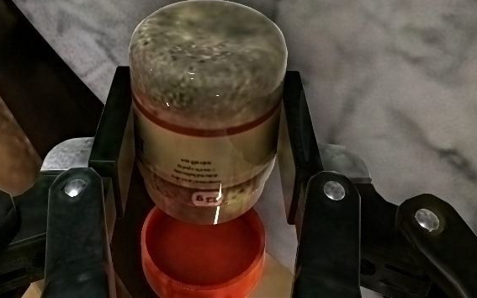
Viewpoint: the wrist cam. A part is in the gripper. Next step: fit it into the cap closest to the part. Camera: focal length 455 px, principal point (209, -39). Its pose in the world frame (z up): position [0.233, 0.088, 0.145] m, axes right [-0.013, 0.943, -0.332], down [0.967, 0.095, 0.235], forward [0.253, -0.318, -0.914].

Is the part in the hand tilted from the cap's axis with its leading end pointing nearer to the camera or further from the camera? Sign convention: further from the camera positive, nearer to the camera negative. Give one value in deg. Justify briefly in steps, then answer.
Leading end at (204, 169)
50 mm back along its center line: (209, 38)
If it were straight, that would be at (205, 28)
The difference has a component of 9.2 px nearer to the camera
At about 1.42 px/mm, that's 9.2 / 1.42 = 6.5 mm
Its tail end leans asin(6.5 / 50) = 7° that way, so its leading end points further from the camera
Answer: 7

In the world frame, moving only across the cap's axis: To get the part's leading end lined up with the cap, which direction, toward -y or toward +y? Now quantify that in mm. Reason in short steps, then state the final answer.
Move to the right ≈ -0.3 mm, along [0.00, 0.94, -0.34]
Move further from the camera ≈ 2.3 mm, along [-0.01, -0.34, -0.94]
y: -0.3 × 0.94 + 2.3 × -0.34 = -1.1 mm
Answer: -y, 1.1 mm

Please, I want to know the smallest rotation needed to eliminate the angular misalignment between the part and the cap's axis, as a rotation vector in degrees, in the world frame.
[0, -7, 4]

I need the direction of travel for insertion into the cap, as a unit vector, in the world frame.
[1.00, 0.00, -0.01]

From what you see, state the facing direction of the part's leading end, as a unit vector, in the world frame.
[0.99, -0.06, -0.13]

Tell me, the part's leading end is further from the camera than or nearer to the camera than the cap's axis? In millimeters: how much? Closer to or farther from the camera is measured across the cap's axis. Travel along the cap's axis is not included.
Nearer, 2.3 mm
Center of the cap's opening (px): (203, 231)
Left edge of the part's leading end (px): (144, 168)
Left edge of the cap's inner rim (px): (145, 231)
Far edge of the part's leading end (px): (205, 126)
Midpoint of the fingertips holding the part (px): (206, 87)
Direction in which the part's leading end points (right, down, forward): [-0.03, 0.92, 0.39]
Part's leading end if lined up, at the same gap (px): (203, 164)
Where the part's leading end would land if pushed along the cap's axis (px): (204, 237)
